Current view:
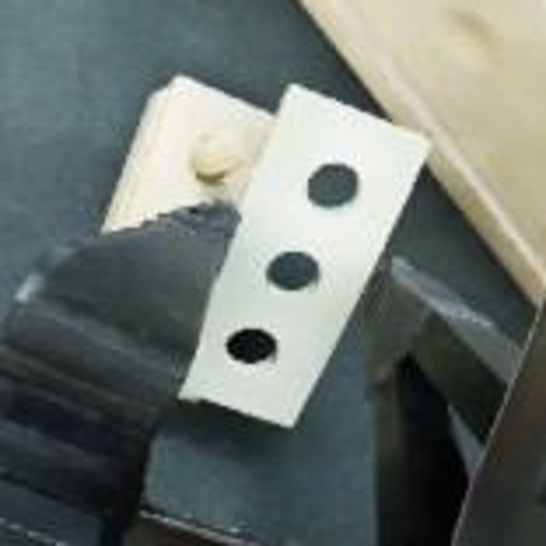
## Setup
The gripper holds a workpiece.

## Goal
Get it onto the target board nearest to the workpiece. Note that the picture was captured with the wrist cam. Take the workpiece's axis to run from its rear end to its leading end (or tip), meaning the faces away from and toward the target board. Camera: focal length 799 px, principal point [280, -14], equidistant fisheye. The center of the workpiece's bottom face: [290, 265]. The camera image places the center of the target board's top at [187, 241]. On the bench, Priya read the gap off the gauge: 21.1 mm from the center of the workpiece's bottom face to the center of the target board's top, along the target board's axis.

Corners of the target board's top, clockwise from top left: [178, 71], [290, 122], [198, 408], [71, 369]
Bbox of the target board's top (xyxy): [71, 71, 290, 408]
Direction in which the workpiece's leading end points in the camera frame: [-0.05, -0.07, 1.00]
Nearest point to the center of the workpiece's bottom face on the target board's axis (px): [222, 242]
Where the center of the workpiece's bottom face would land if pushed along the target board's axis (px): [248, 262]
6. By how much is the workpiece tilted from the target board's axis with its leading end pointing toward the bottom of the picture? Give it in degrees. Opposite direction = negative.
-23.3
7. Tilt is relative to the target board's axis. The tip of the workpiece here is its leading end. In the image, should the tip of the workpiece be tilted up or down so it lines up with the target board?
down
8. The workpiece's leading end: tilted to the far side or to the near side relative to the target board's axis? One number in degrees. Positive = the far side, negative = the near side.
21.5
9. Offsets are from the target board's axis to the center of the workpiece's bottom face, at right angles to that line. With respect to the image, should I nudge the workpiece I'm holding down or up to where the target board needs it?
up
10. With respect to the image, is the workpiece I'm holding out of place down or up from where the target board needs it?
down
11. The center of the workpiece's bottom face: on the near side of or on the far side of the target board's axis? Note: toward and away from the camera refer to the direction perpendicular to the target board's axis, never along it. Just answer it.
Far side
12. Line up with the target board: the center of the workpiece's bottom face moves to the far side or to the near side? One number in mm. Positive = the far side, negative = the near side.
-15.2
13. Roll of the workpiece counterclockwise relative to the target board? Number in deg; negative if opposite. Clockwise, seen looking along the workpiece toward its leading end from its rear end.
1.7
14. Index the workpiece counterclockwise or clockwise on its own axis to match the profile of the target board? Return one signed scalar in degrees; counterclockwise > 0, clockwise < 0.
-1.7
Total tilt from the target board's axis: 31.3 degrees
